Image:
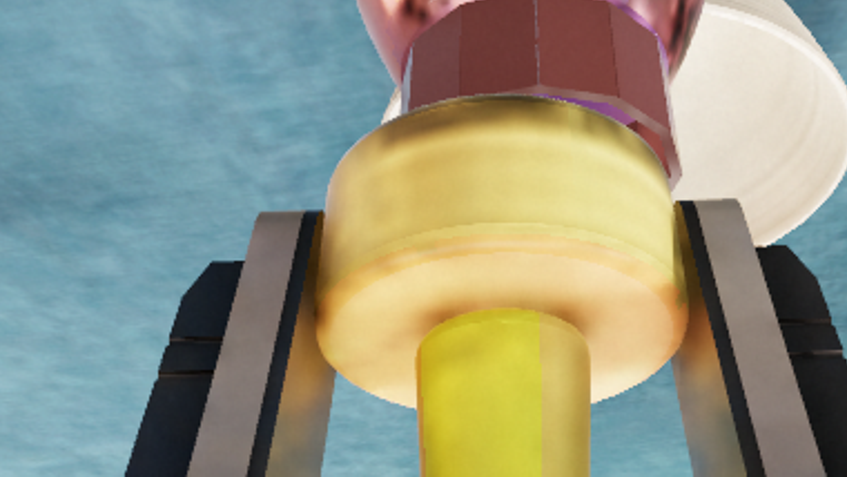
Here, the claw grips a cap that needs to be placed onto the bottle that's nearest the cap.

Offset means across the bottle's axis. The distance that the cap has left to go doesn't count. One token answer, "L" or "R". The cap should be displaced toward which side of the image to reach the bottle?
R

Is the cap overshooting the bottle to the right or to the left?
left

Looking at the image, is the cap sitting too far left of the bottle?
Yes
